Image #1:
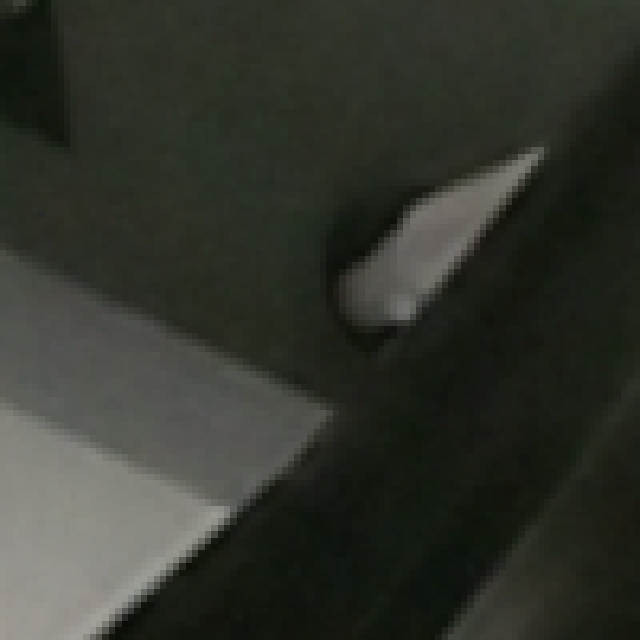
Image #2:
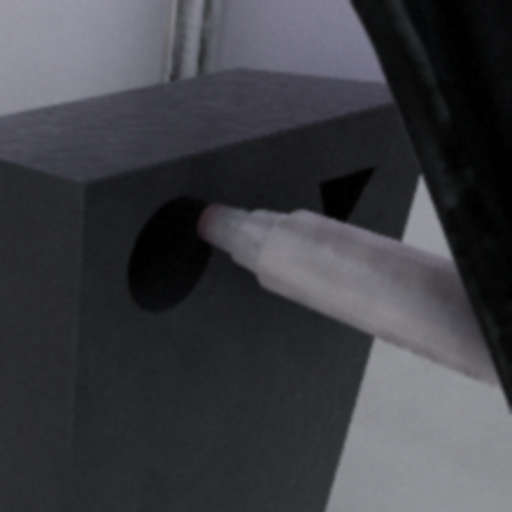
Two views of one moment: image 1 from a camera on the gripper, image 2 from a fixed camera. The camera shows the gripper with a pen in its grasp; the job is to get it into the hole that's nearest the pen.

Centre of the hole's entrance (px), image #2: [171, 256]
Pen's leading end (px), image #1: [356, 301]
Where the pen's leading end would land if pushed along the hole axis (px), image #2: [198, 217]
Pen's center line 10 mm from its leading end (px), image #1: [430, 271]
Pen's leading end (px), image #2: [204, 219]
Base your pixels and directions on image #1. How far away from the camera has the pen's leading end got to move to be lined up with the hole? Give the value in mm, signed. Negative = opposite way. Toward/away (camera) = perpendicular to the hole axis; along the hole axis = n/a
6
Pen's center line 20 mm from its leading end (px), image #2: [340, 271]
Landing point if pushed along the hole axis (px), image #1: [349, 303]
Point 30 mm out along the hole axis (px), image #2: [392, 333]
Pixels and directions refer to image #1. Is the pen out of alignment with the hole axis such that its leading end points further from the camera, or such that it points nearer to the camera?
Nearer
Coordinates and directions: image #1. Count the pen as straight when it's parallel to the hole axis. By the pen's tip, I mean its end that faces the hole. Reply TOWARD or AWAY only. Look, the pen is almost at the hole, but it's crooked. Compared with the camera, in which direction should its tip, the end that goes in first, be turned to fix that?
AWAY
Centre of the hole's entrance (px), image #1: [409, 276]
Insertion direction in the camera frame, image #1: [-0.51, 0.26, 0.82]
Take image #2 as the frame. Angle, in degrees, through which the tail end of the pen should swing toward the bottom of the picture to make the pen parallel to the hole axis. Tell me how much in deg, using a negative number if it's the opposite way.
-4
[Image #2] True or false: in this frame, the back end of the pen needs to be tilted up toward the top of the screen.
True
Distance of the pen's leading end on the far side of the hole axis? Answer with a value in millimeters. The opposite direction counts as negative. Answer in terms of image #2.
2
